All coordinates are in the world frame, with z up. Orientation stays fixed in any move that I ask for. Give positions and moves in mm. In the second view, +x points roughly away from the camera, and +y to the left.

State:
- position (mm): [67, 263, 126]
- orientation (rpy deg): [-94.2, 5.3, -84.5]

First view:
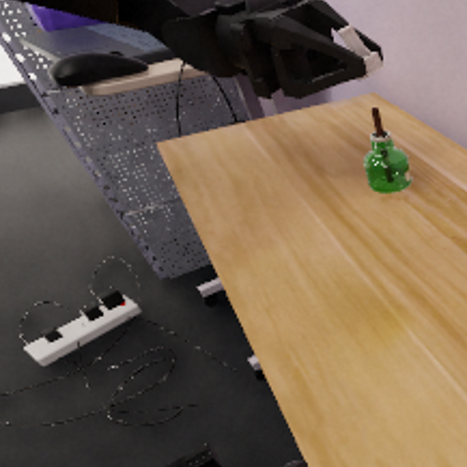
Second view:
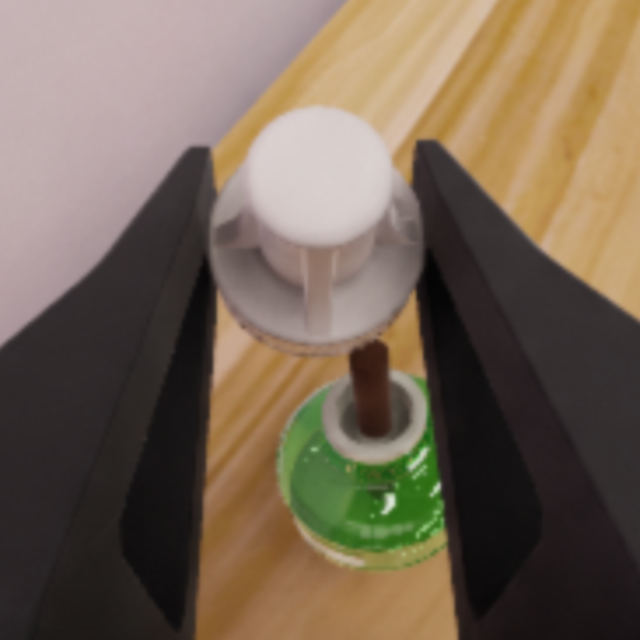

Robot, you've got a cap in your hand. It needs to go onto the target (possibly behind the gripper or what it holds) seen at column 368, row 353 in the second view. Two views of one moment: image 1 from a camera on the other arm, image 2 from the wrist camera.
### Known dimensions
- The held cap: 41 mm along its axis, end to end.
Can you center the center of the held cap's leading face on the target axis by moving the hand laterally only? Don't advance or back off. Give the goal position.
[67, 257, 126]
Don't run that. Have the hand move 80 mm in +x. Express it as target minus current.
[80, 0, 0]
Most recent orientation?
[-94.2, 5.3, -84.5]
